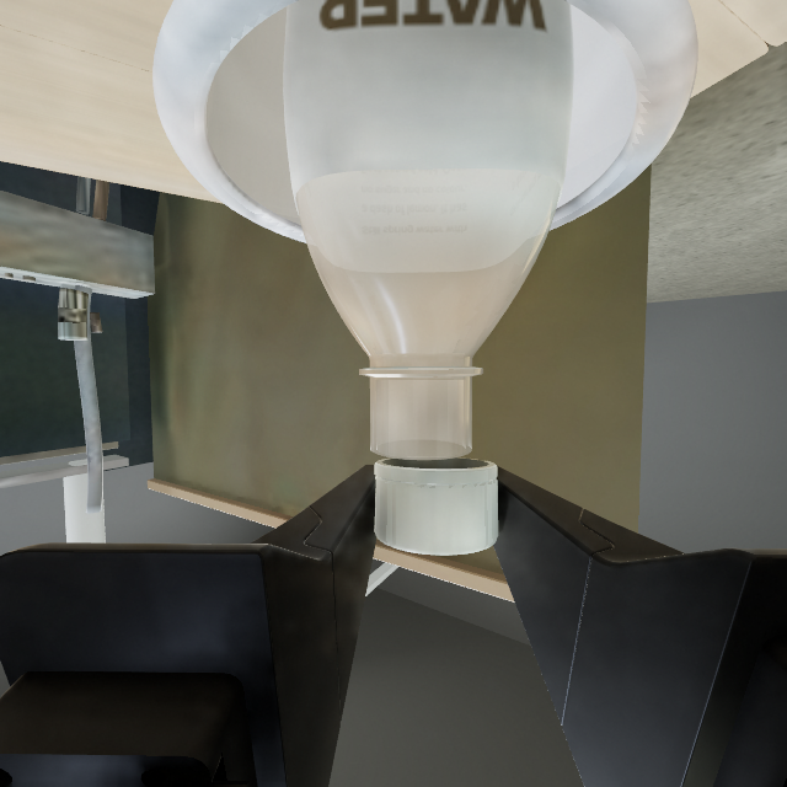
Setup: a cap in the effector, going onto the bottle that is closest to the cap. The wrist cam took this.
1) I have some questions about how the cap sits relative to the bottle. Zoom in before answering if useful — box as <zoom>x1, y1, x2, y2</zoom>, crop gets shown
<zoom>310, 350, 530, 570</zoom>
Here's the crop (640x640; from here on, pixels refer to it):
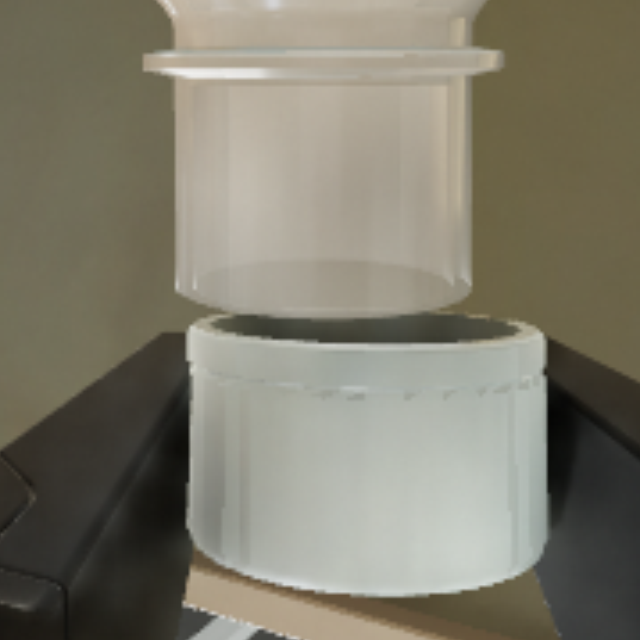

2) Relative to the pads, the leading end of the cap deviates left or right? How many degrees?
0°

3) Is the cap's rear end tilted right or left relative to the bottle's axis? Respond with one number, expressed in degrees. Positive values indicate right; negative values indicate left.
0

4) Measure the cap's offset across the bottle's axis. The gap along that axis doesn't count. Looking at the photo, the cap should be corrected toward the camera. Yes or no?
Yes

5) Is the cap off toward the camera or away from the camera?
away from the camera

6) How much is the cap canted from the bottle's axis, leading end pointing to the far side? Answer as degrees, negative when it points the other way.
8

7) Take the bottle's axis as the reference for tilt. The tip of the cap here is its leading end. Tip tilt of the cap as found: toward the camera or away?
As found, the tip is tilted 8° away from the camera.
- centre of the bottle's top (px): (322, 284)
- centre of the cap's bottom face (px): (362, 324)
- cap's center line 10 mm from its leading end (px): (363, 434)
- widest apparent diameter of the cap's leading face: 356 px
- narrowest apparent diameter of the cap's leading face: 40 px
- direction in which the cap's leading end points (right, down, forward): [0.01, -1.00, 0.08]
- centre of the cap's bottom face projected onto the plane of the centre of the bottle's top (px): (362, 267)
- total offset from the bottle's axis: 9 mm
